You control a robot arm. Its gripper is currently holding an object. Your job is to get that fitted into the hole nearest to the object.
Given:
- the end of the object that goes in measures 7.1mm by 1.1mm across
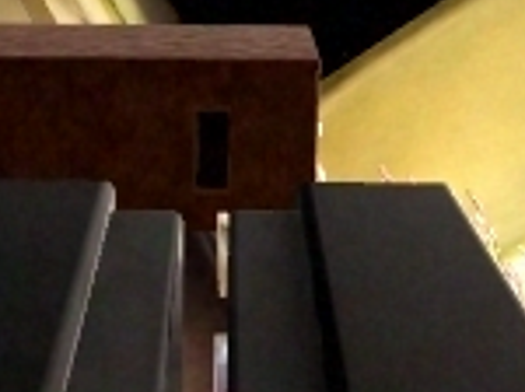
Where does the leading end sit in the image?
(223, 244)
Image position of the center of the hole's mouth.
(211, 149)
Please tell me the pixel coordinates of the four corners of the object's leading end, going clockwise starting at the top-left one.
(218, 212), (228, 211), (228, 276), (218, 276)
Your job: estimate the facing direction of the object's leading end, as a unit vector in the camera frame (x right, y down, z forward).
[-0.02, -0.25, 0.97]
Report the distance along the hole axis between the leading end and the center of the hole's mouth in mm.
Unclear when looking along the axis: roughly 22 to 41 mm. A side view would help.
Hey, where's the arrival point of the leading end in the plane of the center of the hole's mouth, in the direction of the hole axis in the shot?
(225, 162)
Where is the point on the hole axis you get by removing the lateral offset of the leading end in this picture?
(206, 229)
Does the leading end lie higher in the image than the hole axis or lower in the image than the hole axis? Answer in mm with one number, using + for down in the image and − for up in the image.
1.6
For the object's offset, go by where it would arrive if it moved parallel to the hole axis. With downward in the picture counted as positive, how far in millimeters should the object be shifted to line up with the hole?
-1.6 mm
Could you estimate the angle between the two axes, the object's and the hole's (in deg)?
1°
